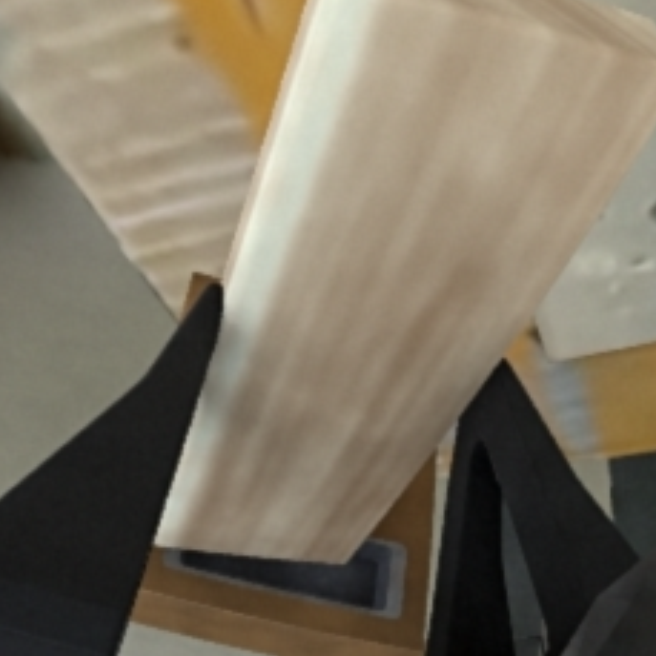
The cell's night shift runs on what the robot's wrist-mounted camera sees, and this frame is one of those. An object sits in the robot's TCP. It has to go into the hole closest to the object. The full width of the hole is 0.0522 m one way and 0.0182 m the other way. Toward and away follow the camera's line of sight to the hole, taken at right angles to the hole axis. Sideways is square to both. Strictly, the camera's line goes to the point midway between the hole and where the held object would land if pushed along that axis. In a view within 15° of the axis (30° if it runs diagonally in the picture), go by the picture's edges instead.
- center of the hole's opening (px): x=289, y=556
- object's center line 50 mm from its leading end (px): x=307, y=427
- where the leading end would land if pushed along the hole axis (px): x=249, y=534

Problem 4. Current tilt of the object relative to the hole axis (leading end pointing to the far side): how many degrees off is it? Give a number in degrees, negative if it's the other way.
-1

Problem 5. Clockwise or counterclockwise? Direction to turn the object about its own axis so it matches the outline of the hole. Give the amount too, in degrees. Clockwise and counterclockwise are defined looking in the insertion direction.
clockwise, 9°

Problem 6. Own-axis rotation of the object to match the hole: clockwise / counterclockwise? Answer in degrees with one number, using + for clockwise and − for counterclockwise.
+9

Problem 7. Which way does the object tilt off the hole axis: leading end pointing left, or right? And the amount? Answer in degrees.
right, 1°

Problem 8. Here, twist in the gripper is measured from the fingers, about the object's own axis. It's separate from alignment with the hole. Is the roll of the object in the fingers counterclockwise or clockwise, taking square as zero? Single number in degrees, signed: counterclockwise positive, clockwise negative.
+8

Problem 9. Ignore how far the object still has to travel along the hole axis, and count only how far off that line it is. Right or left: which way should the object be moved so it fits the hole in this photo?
right

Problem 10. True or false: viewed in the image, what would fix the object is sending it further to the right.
True
